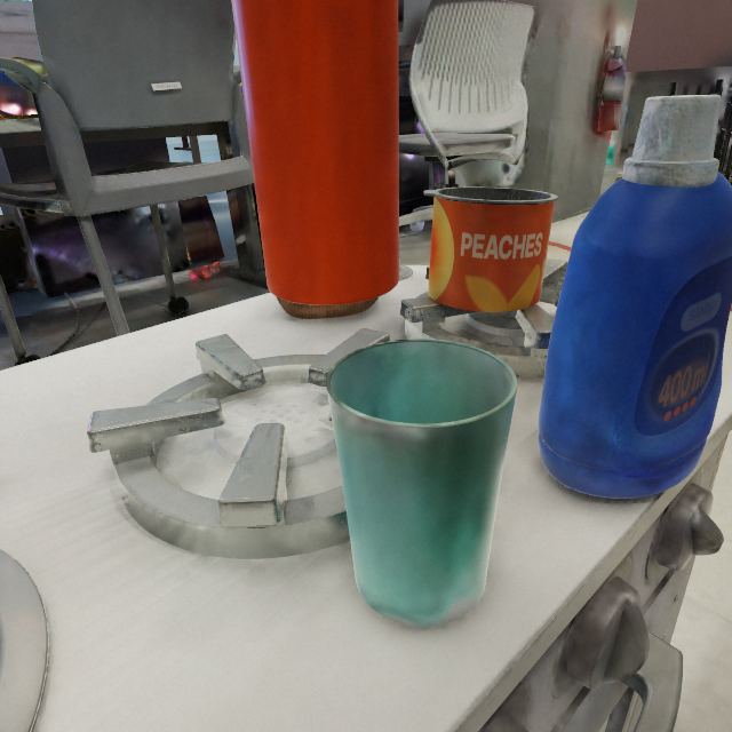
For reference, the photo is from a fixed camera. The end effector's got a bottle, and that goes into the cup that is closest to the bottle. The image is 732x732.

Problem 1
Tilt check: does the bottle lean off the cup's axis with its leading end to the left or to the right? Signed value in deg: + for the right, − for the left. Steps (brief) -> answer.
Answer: Leading end at [333, 283]
50 mm back along its center line: [319, 64]
If it were straight, that would be at [319, 64]
The difference has a component of 1.0 px to the right
At about 4.55 px/mm, that's 1.0 / 4.55 = 0.2 mm
Its top leans asin(0.2 / 50) = 0° that way
Answer: 0

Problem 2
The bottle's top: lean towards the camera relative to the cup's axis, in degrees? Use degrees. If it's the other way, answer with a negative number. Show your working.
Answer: If it were straight, the bottle would be seen about 73° from end-on
It's seen about 72° from end-on
Its top leans 73 - 72 = 1° nearer to the camera, so its leading end points further from the camera
Answer: 1

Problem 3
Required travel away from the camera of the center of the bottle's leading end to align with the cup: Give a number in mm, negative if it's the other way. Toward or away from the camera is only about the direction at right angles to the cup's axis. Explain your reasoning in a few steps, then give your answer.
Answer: Leading end at [333, 283], cup at [420, 375]
Gap along the axis ≈ 19.6 mm
Pushed straight in, it lands at [338, 352]
Its miss has a component of 26.3 px further from the camera
Scale that way ≈ 1.65 px/mm
Offset = 26.3 / 1.65 = 15.9 mm
Answer: -15.9
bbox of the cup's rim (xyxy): [330, 340, 512, 423]
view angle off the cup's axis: 63°
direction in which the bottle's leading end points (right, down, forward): [0.03, 0.89, 0.45]
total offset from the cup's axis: 26.5 mm
